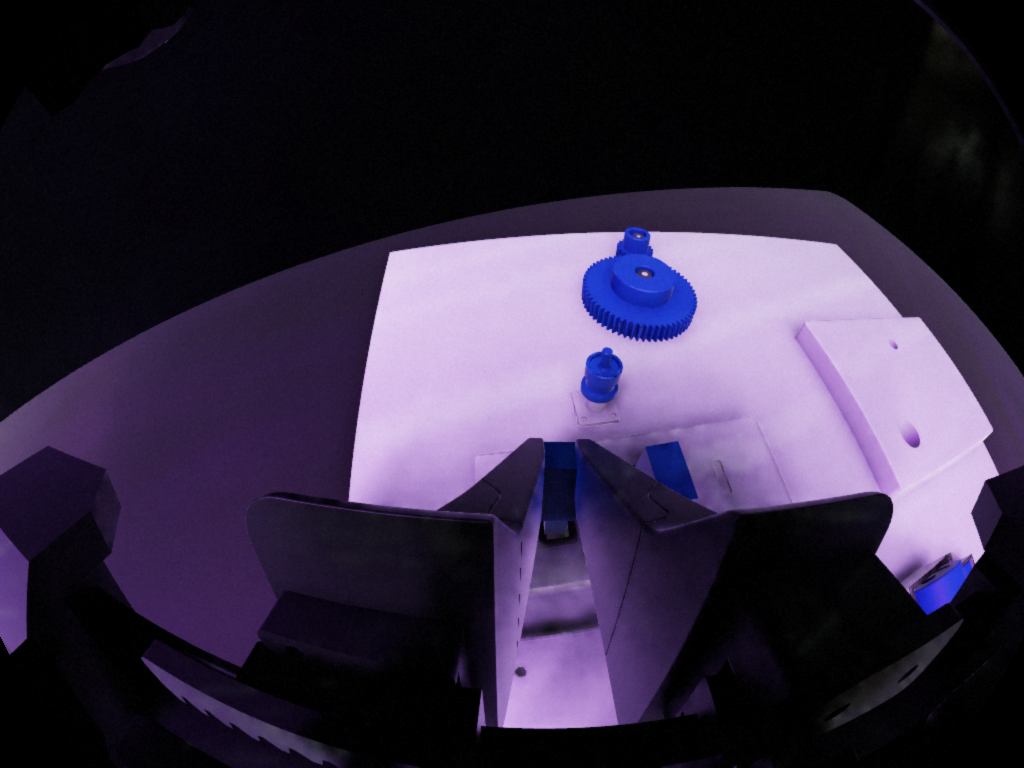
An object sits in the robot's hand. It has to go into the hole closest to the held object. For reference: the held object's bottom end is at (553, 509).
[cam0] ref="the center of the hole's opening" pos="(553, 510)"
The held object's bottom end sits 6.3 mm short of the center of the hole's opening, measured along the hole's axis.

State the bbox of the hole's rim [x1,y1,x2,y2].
[538, 483, 569, 539]

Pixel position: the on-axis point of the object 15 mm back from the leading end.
(557, 480)

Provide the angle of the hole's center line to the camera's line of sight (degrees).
20

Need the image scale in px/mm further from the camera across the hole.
2.8

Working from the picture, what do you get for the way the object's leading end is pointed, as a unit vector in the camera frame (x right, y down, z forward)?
[0.01, 0.79, 0.61]

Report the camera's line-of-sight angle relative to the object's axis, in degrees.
34

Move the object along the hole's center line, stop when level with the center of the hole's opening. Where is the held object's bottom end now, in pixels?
(552, 516)

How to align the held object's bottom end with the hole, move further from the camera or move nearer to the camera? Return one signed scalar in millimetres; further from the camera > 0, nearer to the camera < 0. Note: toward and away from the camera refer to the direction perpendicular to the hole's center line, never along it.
2.0

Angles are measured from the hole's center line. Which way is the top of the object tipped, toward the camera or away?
away

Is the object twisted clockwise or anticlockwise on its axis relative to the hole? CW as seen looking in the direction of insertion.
clockwise

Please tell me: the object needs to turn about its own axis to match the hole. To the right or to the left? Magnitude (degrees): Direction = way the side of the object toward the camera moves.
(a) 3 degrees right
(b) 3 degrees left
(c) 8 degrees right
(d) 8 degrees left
c

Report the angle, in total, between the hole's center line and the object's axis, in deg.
14
